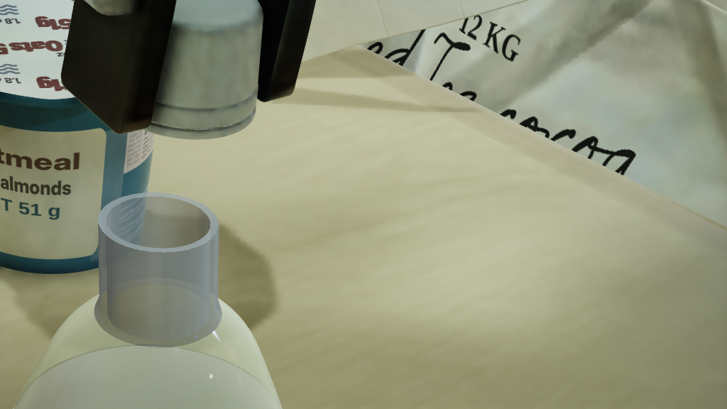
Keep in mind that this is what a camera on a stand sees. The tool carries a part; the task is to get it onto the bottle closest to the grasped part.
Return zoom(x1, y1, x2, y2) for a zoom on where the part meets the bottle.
zoom(20, 0, 400, 380)
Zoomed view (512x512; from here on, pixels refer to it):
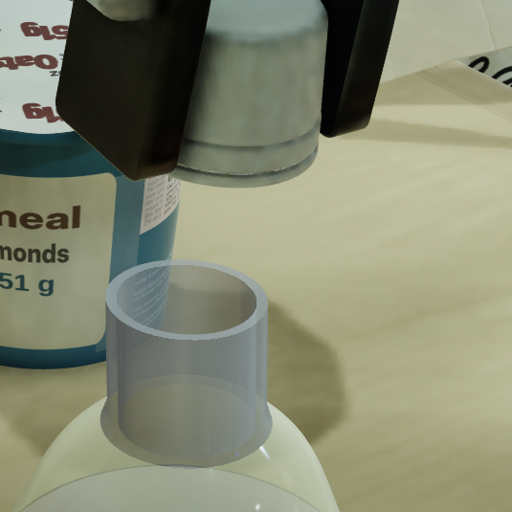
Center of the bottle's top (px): (186, 298)
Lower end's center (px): (215, 140)
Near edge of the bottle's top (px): (184, 340)
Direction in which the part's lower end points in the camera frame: [-0.17, 0.87, 0.47]

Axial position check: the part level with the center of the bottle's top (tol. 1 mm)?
No
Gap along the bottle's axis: 25.2 mm
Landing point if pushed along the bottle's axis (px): (208, 285)

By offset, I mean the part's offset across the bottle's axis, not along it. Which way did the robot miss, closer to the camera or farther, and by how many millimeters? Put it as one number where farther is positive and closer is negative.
+4.2 mm

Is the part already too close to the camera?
No
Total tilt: 4.9°
